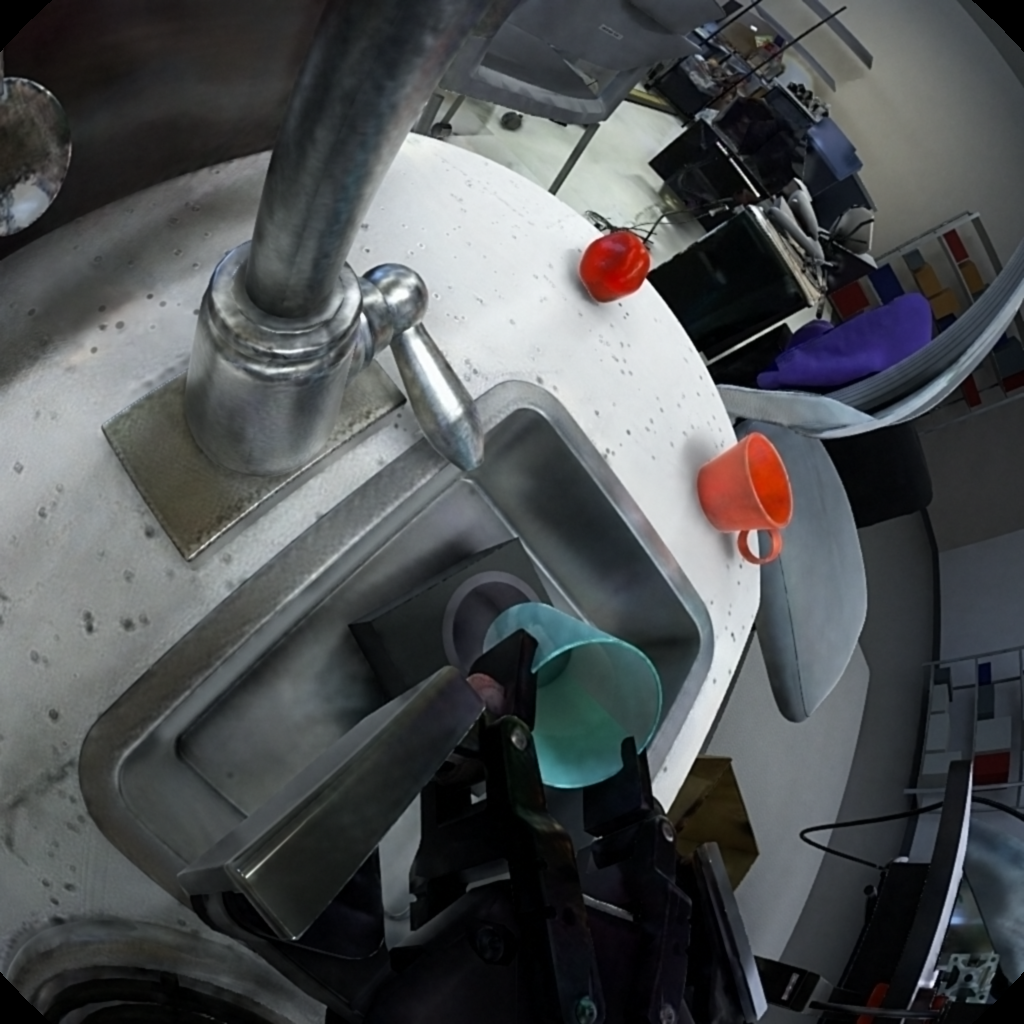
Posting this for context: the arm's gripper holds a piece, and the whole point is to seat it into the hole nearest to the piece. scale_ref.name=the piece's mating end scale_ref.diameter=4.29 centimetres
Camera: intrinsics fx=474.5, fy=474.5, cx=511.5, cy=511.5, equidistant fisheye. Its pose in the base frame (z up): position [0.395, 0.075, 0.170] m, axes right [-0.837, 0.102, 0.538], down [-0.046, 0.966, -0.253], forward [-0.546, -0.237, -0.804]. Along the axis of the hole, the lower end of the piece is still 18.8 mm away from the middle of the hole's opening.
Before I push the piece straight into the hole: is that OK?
Not yet. Swing the piece's tail end 18 deg up in the image and 19 deg away from the camera, pivoting on its leading end. Move the piece 6.7 mm up in the image and 2.2 mm toward the camera. Then guide it straight in.
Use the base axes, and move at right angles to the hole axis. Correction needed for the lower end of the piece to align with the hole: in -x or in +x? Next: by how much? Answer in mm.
+x, 1.8 mm
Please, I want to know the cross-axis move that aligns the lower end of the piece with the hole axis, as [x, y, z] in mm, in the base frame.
[1.8, -6.8, 0.0]
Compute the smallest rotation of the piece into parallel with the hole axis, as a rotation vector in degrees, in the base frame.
[18, -20, 0]
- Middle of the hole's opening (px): [499, 633]
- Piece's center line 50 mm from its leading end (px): [572, 696]
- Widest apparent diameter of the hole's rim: 104 px
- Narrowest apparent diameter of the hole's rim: 88 px
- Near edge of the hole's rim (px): [451, 634]
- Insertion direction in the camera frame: [-0.54, 0.25, 0.80]
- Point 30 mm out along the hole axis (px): [539, 630]
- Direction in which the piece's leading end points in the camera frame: [-0.24, -0.04, 0.97]
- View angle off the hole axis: 31 deg
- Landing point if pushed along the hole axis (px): [504, 648]
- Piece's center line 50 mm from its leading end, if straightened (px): [616, 642]
